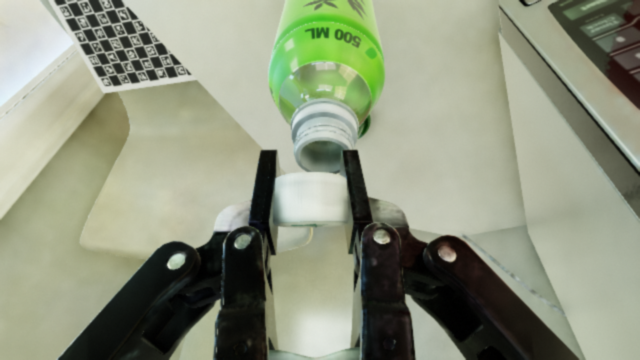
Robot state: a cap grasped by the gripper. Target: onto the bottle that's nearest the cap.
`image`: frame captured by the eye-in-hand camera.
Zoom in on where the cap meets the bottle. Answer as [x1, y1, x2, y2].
[220, 110, 390, 280]
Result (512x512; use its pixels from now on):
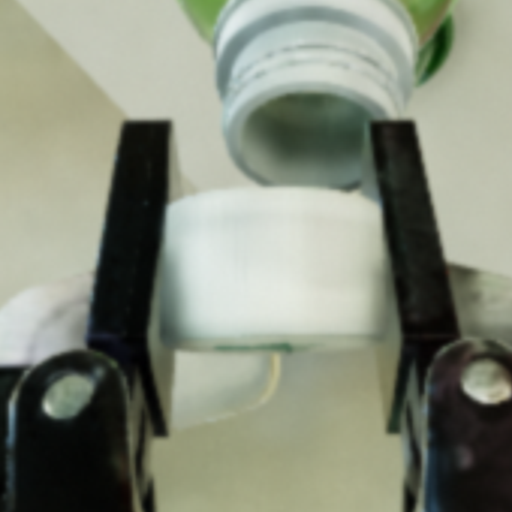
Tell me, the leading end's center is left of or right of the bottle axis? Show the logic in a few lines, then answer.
Leading end at (272, 213), bottle at (311, 144)
Gap along the axis ≈ 15.9 mm
Pushed straight on, it lands at (278, 125)
Its miss has a component of 33.9 px left
Scale that way ≈ 6.96 px/mm
Offset = 33.9 / 6.96 = 4.9 mm
Answer: left
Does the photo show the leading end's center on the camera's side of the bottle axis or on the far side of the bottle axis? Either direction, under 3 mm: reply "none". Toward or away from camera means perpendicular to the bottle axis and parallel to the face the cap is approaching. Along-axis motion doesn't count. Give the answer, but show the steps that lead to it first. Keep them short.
Leading end at (272, 213), bottle at (311, 144)
Gap along the axis ≈ 15.9 mm
Pushed straight on, it lands at (278, 125)
Its miss has a component of 17.6 px towards the camera
Scale that way ≈ 4.78 px/mm
Offset = 17.6 / 4.78 = 3.7 mm
Answer: camera's side
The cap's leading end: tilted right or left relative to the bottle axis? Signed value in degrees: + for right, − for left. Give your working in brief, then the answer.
Leading end at (272, 213)
10 mm back along its center line: (273, 289)
If it were straight, that would be at (268, 277)
The difference has a component of 5.6 px right
At about 7.94 px/mm, that's 5.6 / 7.94 = 0.7 mm
Its tail end leans asin(0.7 / 10) = 4° that way, so its leading end points left
Answer: -4
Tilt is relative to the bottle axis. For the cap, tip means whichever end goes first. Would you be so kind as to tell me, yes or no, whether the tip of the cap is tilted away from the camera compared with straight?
No
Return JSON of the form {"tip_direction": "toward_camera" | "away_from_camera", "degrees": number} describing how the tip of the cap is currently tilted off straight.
{"tip_direction": "toward_camera", "degrees": 25}
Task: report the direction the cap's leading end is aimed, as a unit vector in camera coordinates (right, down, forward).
[-0.02, -0.97, 0.23]
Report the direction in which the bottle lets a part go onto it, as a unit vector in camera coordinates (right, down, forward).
[0.03, -0.78, 0.62]
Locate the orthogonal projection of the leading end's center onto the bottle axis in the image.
(308, 232)
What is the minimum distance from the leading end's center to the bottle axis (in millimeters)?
6.1 mm
